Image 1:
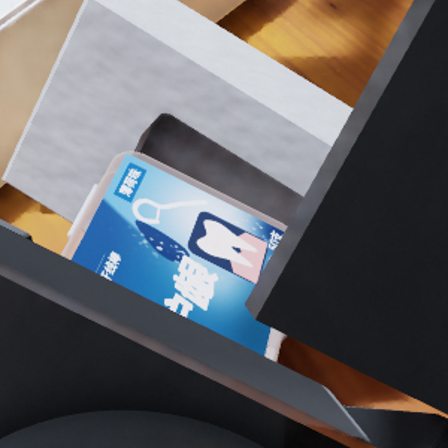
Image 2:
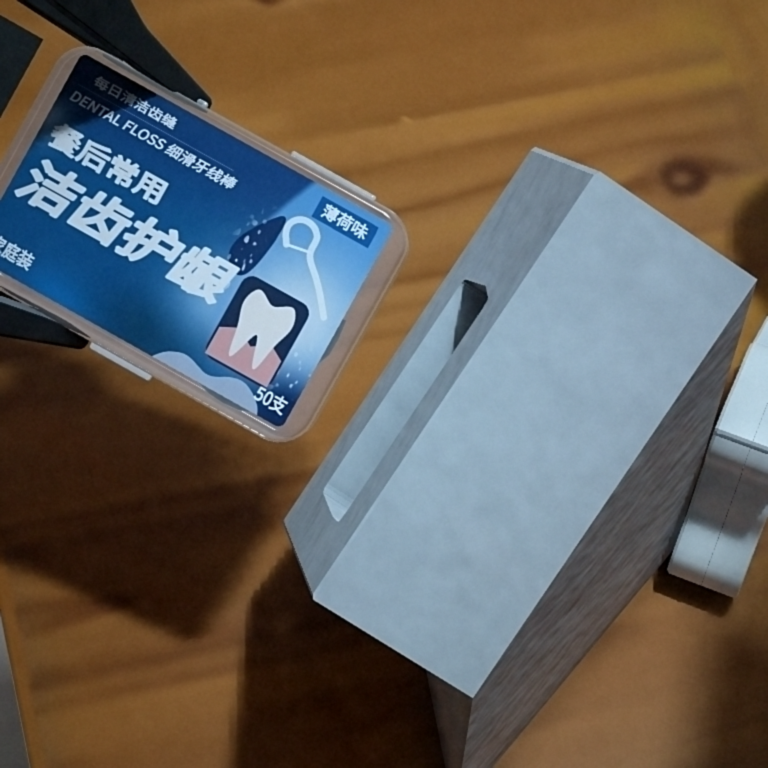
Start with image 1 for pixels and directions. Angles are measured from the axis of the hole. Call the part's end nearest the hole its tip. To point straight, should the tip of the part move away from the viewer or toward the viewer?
away
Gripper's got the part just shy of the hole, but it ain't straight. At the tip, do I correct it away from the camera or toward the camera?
Away
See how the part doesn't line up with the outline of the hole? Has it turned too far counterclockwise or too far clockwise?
counterclockwise
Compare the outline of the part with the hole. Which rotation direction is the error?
Counterclockwise
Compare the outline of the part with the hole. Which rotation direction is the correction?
Clockwise
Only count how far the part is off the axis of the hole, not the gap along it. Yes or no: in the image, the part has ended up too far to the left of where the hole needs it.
Yes
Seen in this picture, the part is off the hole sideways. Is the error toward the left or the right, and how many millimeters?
Toward the left, 5 mm
